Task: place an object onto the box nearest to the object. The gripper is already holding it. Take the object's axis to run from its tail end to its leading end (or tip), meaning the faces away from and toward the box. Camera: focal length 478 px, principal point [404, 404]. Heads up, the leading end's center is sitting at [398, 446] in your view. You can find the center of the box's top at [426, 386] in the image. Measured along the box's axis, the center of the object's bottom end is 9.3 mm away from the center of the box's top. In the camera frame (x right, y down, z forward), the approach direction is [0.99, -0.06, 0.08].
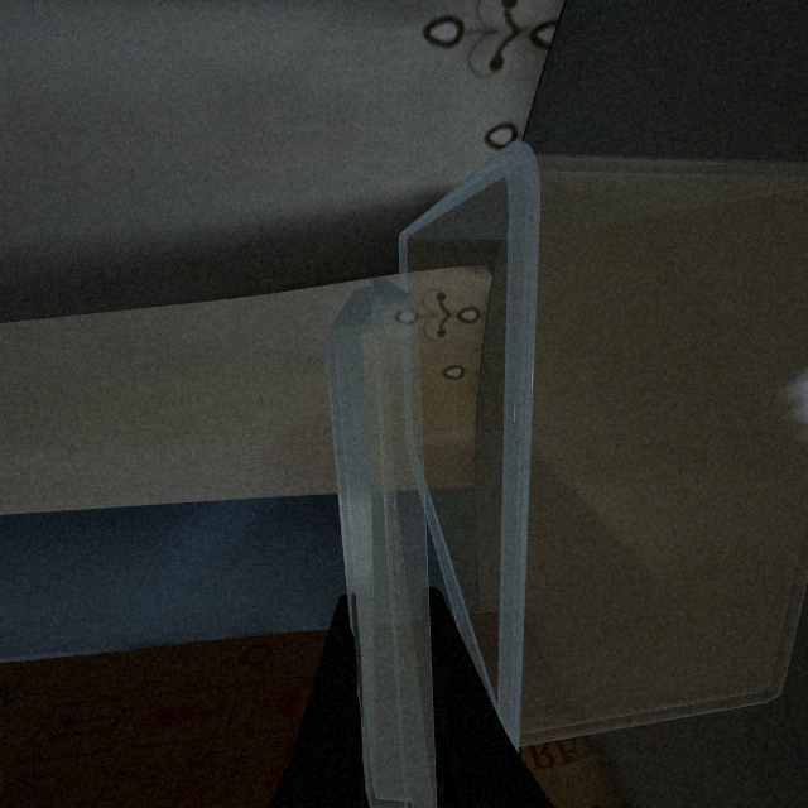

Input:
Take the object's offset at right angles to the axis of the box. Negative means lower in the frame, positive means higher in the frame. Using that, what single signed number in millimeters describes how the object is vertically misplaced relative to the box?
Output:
-19 mm
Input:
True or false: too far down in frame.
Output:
True
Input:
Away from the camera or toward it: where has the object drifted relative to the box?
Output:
Away from it
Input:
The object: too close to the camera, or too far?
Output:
Too far
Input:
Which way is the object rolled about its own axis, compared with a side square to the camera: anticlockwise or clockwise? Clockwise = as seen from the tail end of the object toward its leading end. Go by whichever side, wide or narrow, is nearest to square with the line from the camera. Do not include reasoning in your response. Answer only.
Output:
clockwise
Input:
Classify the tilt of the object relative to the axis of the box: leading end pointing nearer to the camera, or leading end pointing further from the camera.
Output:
nearer
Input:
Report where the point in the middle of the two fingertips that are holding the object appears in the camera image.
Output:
[389, 604]
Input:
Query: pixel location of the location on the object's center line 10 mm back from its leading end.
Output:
[369, 448]
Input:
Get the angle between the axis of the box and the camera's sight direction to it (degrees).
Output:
82.5°
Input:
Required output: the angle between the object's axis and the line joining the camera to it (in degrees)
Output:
87.8°
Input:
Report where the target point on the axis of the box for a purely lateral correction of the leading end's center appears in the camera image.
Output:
[397, 388]
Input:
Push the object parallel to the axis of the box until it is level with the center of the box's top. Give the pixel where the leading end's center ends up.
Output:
[425, 444]
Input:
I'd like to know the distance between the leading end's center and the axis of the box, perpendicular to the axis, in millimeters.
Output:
23 mm
